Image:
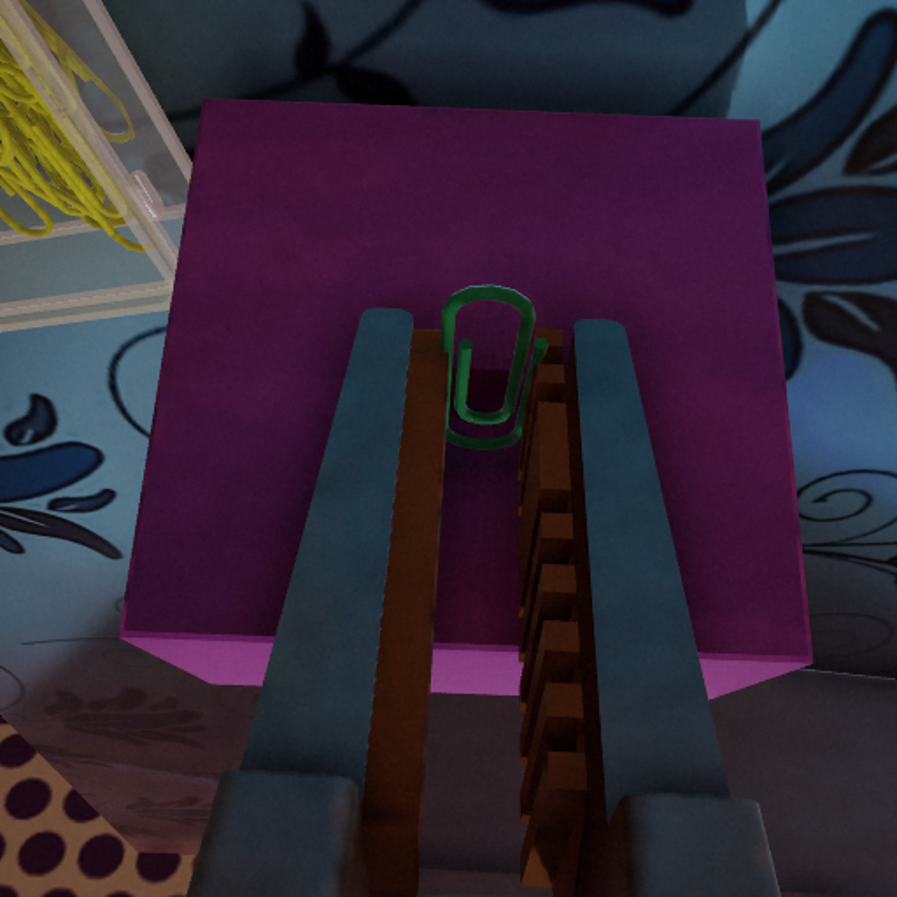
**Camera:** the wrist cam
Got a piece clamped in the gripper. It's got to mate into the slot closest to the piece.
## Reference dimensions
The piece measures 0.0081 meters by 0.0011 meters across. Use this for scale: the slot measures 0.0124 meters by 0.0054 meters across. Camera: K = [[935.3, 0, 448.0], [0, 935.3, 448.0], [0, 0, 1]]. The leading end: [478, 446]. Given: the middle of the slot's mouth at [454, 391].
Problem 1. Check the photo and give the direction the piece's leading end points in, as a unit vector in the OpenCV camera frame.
[-0.03, 0.36, 0.93]
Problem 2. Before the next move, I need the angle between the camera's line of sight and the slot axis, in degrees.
24
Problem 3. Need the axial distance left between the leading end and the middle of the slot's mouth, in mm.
1
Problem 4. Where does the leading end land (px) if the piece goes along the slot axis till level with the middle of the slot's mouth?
[477, 450]
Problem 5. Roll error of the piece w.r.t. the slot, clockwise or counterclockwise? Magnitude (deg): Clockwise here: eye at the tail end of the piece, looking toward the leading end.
2° clockwise
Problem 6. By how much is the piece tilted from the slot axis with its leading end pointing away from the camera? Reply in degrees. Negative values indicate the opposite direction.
-1
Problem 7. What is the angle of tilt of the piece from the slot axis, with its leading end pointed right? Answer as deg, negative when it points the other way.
0
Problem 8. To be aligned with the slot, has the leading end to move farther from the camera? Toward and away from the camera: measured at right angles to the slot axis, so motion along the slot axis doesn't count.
Yes
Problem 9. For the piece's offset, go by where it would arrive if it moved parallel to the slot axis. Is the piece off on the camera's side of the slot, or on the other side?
the camera's side
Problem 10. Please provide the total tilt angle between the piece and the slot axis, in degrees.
1
